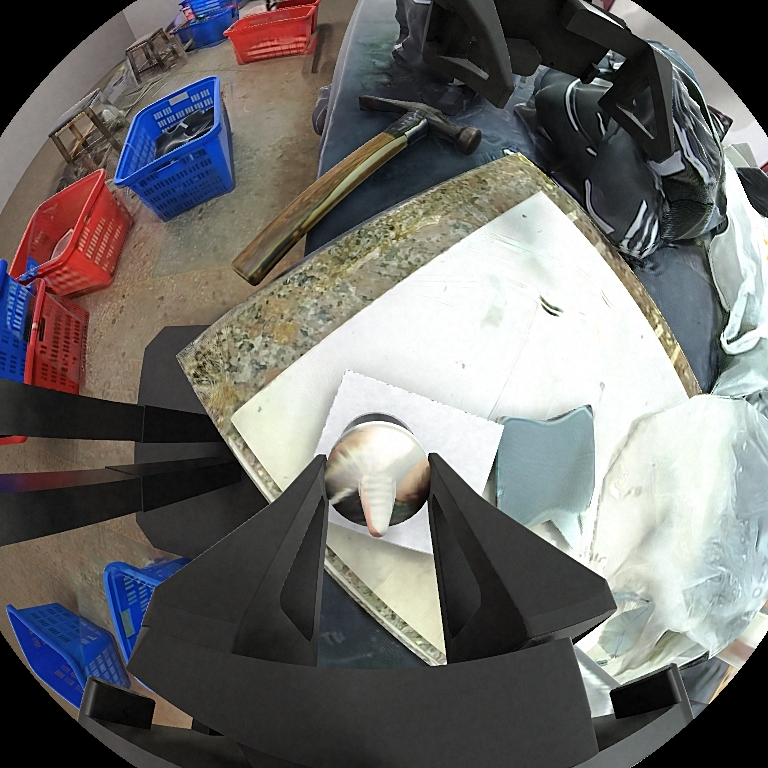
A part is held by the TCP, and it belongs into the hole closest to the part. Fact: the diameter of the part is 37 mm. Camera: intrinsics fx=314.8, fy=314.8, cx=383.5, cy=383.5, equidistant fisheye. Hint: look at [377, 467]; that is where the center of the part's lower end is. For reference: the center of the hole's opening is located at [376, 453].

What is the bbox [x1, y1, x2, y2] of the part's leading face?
[328, 420, 426, 509]

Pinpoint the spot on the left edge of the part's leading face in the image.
[328, 466]

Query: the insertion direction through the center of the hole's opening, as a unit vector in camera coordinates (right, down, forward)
[-0.04, 0.16, 0.99]

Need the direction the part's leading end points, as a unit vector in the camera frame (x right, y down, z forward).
[-0.02, -0.15, 0.99]

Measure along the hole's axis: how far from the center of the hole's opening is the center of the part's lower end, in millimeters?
Hard to tell from nearly end-on: roughly 19 to 35 mm. A side view would help.

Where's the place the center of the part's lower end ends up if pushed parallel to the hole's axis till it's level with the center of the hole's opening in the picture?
[376, 461]

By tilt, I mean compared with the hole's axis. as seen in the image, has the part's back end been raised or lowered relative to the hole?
it's been lowered.

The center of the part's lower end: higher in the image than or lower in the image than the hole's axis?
Lower

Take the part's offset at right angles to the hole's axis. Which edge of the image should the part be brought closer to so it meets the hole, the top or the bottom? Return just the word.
top

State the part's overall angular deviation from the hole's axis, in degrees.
18°
